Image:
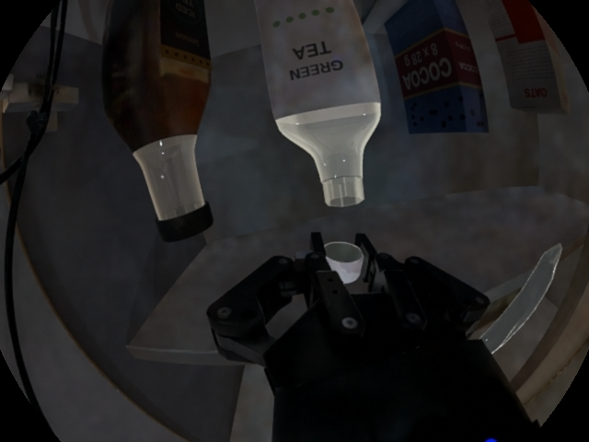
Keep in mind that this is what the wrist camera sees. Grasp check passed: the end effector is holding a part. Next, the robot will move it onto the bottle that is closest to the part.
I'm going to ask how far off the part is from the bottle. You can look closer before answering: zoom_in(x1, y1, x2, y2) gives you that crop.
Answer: zoom_in(270, 180, 390, 300)
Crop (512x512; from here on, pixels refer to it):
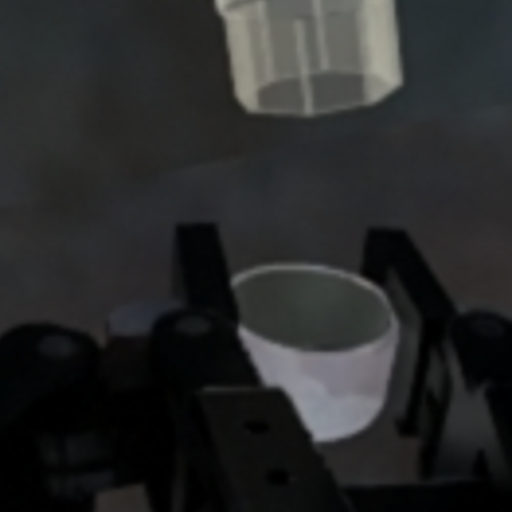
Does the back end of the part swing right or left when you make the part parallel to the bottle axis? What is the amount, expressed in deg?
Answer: Right, 12°
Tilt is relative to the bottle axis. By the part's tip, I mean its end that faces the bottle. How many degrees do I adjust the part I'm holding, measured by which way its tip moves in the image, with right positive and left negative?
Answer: -12°
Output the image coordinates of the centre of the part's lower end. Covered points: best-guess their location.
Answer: (309, 306)
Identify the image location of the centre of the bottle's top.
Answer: (318, 90)
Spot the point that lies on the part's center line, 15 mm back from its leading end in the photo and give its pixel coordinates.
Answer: (298, 382)
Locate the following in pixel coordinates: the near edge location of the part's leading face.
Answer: (311, 357)
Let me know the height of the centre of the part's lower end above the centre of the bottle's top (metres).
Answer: 0.0359 m
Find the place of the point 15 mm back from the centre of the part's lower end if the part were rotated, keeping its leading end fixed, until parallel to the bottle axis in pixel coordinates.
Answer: (316, 383)
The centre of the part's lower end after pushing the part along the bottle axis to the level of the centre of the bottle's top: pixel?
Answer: (286, 94)
